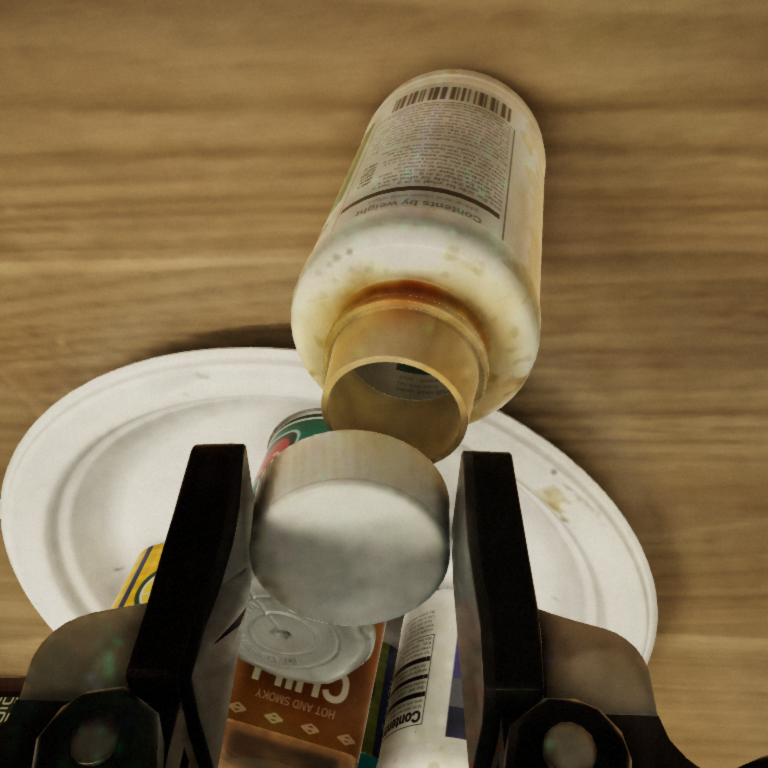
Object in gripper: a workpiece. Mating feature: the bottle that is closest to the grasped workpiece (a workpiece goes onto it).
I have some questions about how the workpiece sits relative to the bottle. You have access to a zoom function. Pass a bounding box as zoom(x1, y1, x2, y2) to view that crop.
zoom(190, 310, 530, 650)
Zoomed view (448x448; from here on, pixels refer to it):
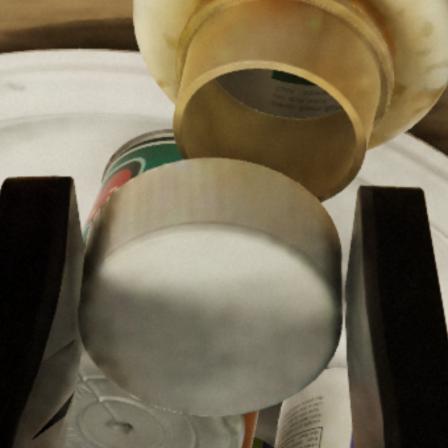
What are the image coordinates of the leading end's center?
(213, 256)
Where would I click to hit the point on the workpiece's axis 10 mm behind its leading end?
(210, 321)
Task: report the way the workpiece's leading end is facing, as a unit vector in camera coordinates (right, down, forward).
[0.00, -0.54, 0.84]
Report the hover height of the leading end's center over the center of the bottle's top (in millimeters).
12.2
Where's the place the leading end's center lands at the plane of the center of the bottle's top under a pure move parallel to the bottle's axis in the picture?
(233, 181)
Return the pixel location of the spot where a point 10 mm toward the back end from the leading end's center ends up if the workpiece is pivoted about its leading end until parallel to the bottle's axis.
(195, 327)
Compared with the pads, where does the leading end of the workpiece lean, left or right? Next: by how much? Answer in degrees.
0.9° left
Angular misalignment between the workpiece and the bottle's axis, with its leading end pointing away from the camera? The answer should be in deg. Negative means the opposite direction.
7.7
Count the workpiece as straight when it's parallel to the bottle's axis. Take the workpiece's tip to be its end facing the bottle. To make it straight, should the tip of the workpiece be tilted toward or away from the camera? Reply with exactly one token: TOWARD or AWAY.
TOWARD
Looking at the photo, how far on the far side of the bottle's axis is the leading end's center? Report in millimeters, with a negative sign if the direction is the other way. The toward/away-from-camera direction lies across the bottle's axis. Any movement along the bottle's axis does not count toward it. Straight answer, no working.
7.7
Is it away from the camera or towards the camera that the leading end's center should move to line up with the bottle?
Towards
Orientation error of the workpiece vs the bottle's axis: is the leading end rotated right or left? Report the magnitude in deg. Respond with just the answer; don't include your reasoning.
8.2° left
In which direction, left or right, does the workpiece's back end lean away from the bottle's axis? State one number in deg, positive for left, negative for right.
-8.2
